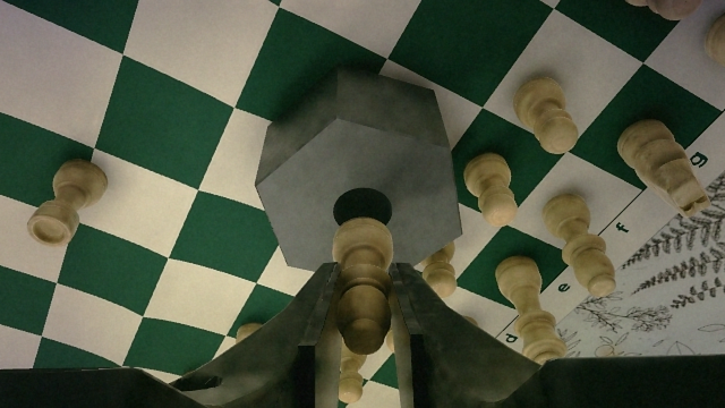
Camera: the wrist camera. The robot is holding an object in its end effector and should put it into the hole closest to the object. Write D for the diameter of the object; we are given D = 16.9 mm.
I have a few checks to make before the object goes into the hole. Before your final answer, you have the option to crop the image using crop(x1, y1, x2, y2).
crop(250, 130, 510, 390)
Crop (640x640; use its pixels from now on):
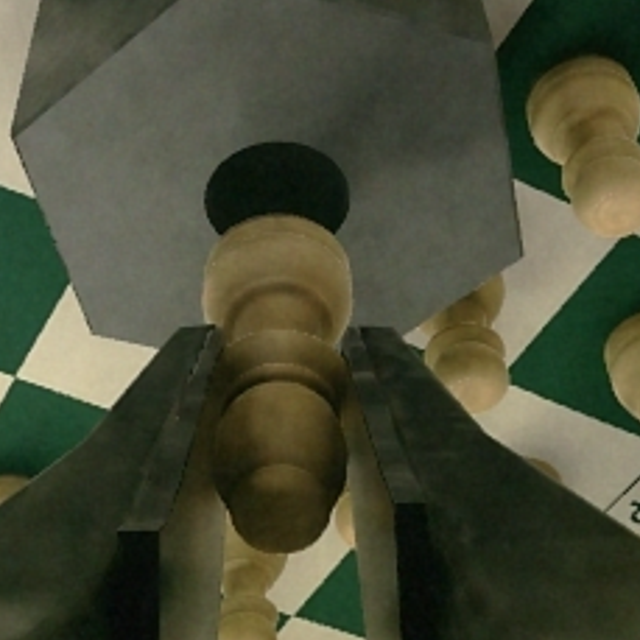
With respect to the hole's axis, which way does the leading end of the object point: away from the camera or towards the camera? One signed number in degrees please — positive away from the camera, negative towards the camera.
+10
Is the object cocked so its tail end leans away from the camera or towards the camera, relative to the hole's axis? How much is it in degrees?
towards, 10°
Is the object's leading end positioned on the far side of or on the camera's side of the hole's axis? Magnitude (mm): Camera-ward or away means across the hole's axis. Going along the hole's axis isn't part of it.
far side, 1.7 mm
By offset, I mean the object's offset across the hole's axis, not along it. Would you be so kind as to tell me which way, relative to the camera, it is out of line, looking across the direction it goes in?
Away from the camera
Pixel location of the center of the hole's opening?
(277, 200)
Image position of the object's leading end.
(277, 276)
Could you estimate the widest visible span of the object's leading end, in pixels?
146 px
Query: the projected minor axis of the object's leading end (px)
124 px
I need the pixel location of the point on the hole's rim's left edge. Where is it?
(204, 203)
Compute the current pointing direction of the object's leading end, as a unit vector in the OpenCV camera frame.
[-0.01, -0.46, 0.89]
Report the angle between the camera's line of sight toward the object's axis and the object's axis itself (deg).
31°
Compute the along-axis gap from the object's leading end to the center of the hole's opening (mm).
12.1 mm
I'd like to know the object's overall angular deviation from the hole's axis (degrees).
10°
